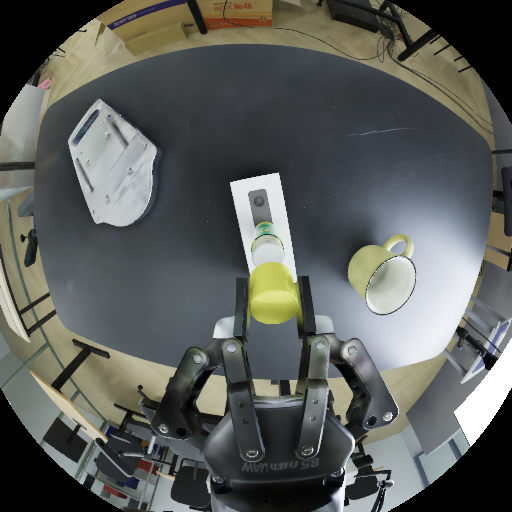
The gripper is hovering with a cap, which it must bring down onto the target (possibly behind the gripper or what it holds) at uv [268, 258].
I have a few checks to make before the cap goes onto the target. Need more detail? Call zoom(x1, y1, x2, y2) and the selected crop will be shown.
zoom(200, 220, 310, 330)
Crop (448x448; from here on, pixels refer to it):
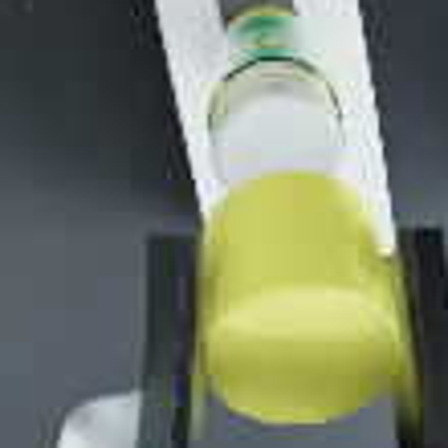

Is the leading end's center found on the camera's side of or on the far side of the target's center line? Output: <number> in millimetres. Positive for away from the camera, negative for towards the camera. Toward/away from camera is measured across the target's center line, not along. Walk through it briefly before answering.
Leading end at (289, 242), target at (278, 156)
Gap along the axis ≈ 18.8 mm
Pushed straight on, it lands at (285, 203)
Its miss has a component of 47.7 px away from the camera
Scale that way ≈ 4.86 px/mm
Offset = 47.7 / 4.86 = 9.8 mm
Answer: 9.8

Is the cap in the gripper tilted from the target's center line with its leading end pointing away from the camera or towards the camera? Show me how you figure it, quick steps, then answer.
Leading end at (289, 242)
20 mm back along its center line: (297, 321)
If it were straight, that would be at (295, 295)
The difference has a component of 28.3 px away from the camera
At about 5.69 px/mm, that's 28.3 / 5.69 = 5.0 mm
Its rear end leans asin(5.0 / 20) = 14° that way, so its leading end points towards the camera
Answer: towards
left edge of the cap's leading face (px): (203, 251)
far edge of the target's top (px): (285, 216)
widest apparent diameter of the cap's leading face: 173 px
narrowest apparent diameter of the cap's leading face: 136 px
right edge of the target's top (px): (343, 149)
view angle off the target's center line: 18°
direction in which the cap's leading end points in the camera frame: [0.00, -0.52, 0.85]
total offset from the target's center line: 9.8 mm
